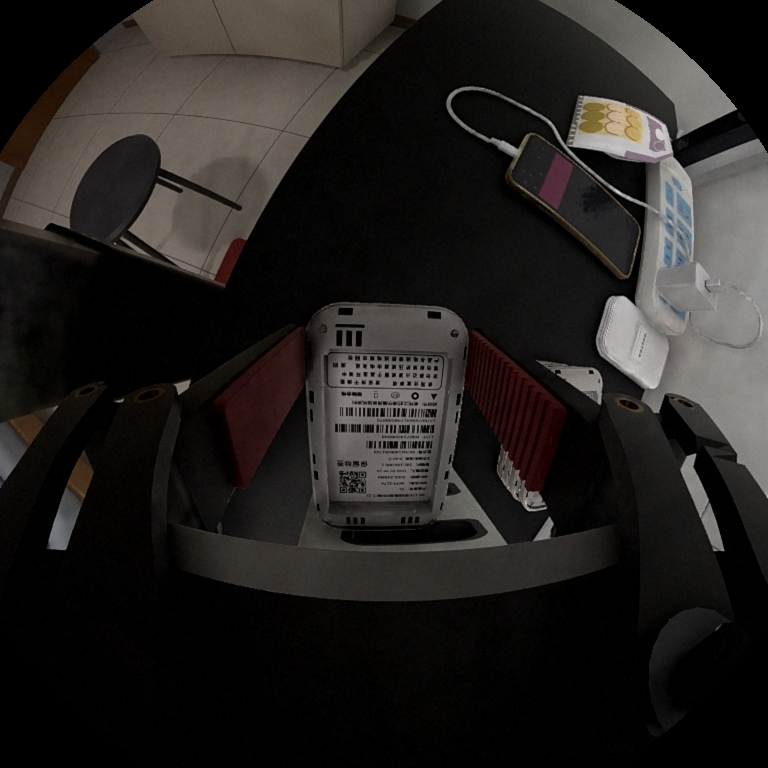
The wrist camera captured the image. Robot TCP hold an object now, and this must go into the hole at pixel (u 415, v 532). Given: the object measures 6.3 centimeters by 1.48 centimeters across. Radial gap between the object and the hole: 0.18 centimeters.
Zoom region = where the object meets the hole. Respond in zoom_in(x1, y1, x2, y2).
zoom_in(180, 260, 530, 610)
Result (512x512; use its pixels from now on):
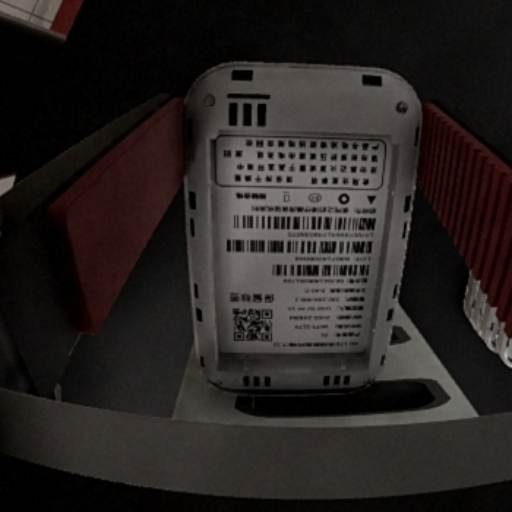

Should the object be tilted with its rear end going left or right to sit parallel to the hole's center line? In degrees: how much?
left, 1°

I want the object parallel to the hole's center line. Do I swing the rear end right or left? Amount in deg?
left, 1°

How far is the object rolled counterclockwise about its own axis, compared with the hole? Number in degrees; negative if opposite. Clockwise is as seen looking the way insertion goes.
0

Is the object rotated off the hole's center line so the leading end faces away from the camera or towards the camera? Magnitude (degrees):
away, 11°

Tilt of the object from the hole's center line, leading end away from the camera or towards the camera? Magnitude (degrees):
away, 11°

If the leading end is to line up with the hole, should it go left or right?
right

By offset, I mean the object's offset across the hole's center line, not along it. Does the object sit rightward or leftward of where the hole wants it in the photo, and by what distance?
Leftward, 19.7 mm
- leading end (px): (290, 388)
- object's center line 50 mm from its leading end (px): (296, 268)
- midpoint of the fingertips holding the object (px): (302, 132)
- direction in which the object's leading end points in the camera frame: [-0.04, 0.95, 0.32]
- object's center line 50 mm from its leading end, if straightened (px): (295, 256)
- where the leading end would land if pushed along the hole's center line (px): (290, 397)
